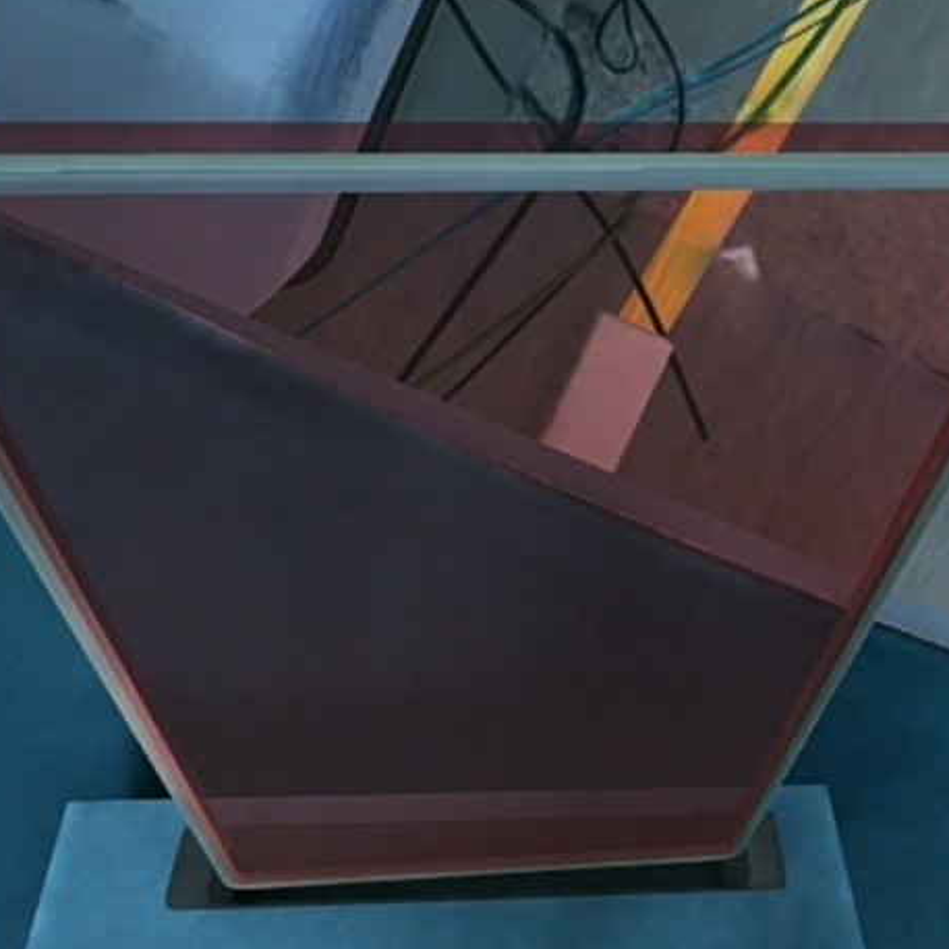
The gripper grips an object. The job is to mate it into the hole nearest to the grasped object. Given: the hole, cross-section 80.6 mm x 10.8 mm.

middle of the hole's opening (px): (487, 858)
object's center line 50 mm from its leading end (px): (495, 697)
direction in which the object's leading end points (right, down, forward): [-0.09, 0.66, 0.75]
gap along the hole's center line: 3 mm
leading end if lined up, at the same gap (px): (487, 851)
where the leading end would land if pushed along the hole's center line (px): (491, 863)
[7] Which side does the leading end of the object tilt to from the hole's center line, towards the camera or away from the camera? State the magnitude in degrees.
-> away, 3°
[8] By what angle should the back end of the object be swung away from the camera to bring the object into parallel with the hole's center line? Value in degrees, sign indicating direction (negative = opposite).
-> 3
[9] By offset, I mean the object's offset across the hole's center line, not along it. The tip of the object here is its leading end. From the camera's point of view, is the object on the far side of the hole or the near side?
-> The near side
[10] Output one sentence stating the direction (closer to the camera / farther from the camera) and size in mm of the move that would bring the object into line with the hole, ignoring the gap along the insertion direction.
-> Move it 1 mm farther from the camera.
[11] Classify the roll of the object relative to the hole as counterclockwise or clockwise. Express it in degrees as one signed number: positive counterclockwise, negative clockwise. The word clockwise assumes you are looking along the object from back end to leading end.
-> 1
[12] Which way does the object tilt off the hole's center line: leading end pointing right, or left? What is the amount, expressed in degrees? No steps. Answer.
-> right, 1°
